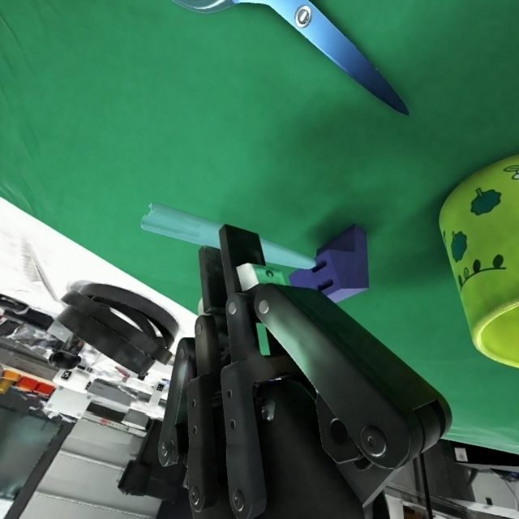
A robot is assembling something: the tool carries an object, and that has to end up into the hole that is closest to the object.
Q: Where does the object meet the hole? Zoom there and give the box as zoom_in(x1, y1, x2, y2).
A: zoom_in(250, 210, 350, 310)
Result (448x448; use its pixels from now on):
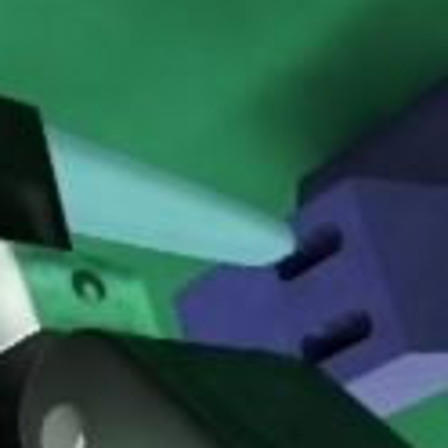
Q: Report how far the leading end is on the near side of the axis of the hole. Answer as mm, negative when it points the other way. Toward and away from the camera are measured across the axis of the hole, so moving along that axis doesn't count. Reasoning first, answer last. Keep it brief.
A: Leading end at (286, 249), hole at (307, 252)
Gap along the axis ≈ 4.0 mm
Pushed straight in, it lands at (304, 250)
Its miss has a component of 3.4 px to the far side
Scale that way ≈ 4.71 px/mm
Offset = 3.4 / 4.71 = 0.7 mm
=> -0.7
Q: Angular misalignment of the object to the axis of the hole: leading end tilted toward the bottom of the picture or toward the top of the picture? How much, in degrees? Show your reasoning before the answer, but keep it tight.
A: Leading end at (286, 249)
30 mm back along its center line: (147, 207)
If it were straight, that would be at (137, 241)
The difference has a component of 34.6 px toward the top of the picture
At about 7.09 px/mm, that's 34.6 / 7.09 = 4.9 mm
Its tail end leans asin(4.9 / 30) = 9° that way, so its leading end points toward the bottom of the picture
=> Down, 9°
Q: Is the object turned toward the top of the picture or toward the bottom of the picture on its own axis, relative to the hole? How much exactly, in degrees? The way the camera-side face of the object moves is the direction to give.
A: Up, 3°
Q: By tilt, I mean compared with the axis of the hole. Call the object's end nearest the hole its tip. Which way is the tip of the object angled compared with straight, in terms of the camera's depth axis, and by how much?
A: Away from the camera, 3°
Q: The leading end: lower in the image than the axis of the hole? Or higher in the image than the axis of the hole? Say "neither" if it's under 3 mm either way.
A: neither
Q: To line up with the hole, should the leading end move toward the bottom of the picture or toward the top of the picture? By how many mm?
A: Down, 0.3 mm
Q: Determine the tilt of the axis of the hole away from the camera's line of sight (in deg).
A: 43°
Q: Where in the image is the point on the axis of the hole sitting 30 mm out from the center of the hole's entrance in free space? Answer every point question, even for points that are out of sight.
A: (161, 245)
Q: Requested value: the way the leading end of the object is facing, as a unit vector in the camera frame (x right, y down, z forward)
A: [0.78, 0.21, 0.59]
